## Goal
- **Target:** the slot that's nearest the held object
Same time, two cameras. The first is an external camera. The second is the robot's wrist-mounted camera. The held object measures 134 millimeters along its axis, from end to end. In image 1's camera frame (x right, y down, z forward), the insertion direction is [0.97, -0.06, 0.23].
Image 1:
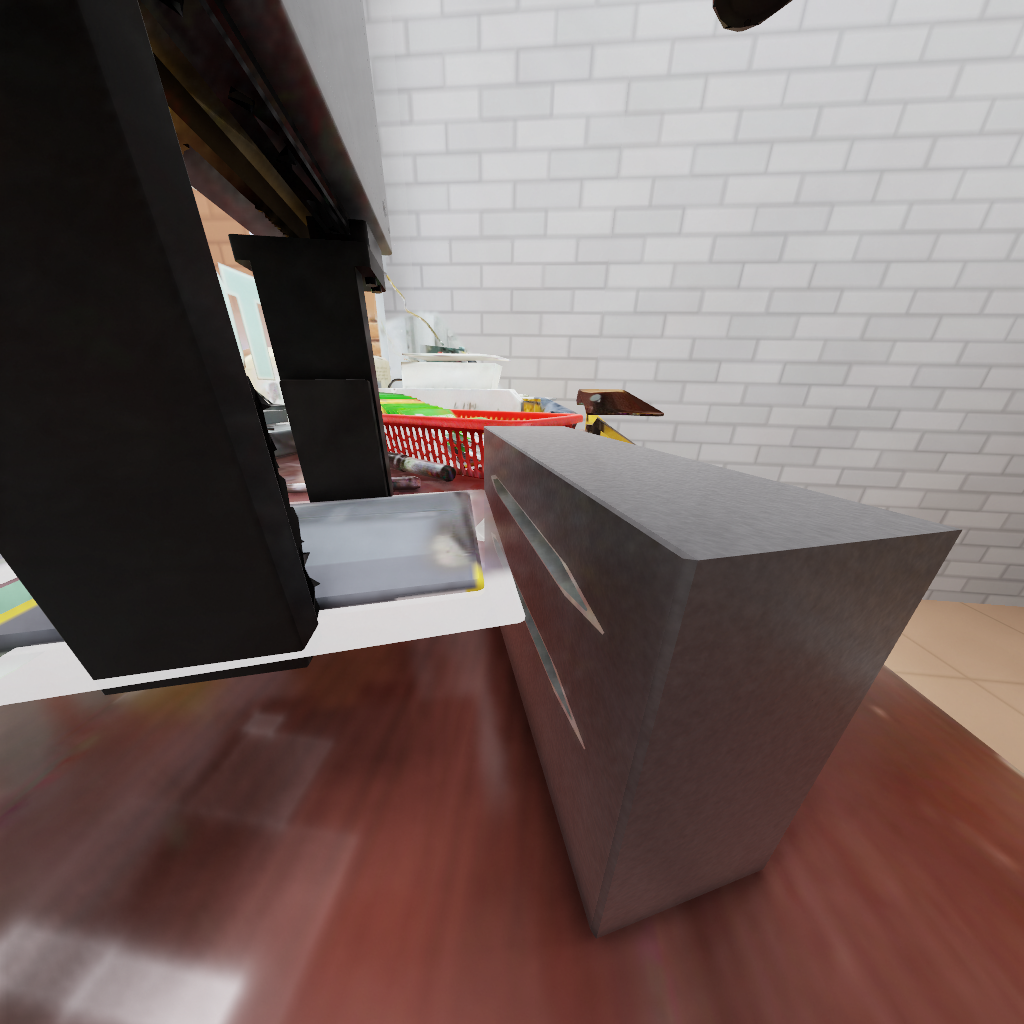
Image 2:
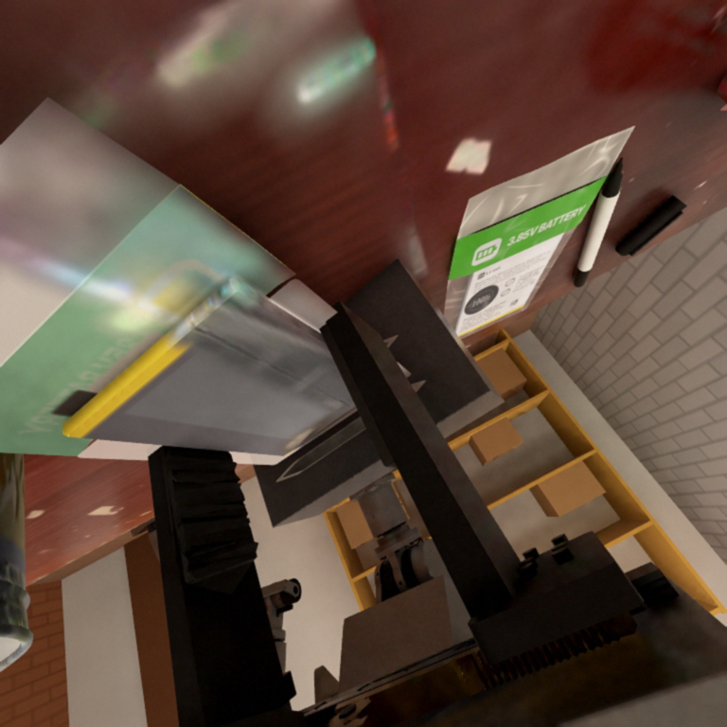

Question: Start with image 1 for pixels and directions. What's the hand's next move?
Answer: Swing the held object's rear end 2 degrees up in the image and 4 degrees closer to the camera, pivoting on its leading end. Shift the held object 0.0026 m up in the image and 0.0053 m closer to the camera. Then push it straight in.
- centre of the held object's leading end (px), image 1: x=498, y=527
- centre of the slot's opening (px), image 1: x=520, y=517
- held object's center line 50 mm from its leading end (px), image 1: x=318, y=548
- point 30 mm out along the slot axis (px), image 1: x=411, y=524
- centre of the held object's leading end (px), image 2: x=340, y=422
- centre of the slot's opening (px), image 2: x=344, y=435
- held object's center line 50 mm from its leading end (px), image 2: x=265, y=401
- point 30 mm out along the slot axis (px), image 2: x=305, y=432
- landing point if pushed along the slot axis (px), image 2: x=346, y=422
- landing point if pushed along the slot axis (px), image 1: x=516, y=526

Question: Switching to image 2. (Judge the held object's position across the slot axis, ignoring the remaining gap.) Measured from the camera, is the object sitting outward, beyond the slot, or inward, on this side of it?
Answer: Inward

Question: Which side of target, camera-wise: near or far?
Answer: Near.
